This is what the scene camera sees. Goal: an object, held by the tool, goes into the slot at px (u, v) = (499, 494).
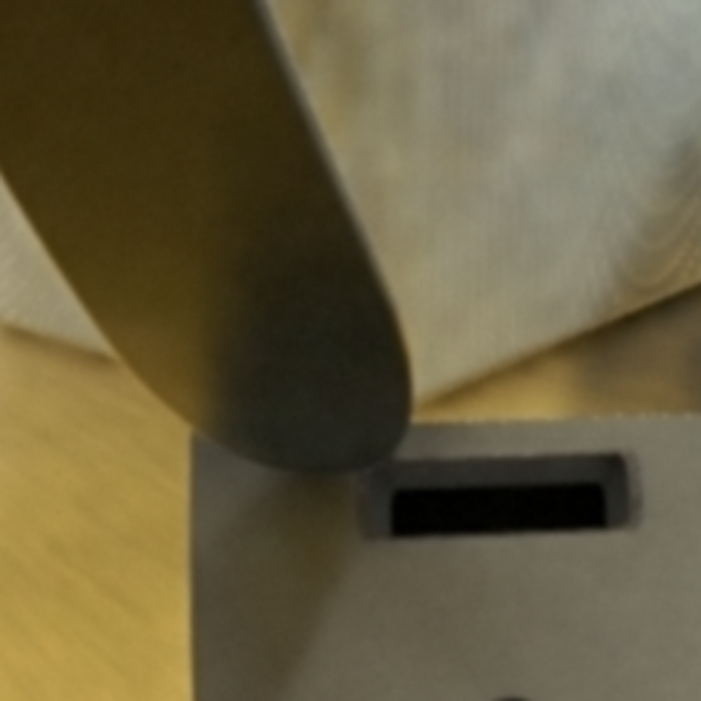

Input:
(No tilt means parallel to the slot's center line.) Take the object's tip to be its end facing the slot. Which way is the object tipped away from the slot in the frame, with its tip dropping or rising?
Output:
dropping
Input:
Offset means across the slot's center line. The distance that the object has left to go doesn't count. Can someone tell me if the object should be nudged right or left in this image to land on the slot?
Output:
It should be nudged right.
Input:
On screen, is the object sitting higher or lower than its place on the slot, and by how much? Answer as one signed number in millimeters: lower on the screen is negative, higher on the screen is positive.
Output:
+2.0 mm
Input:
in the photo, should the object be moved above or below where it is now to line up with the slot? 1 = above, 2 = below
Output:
2
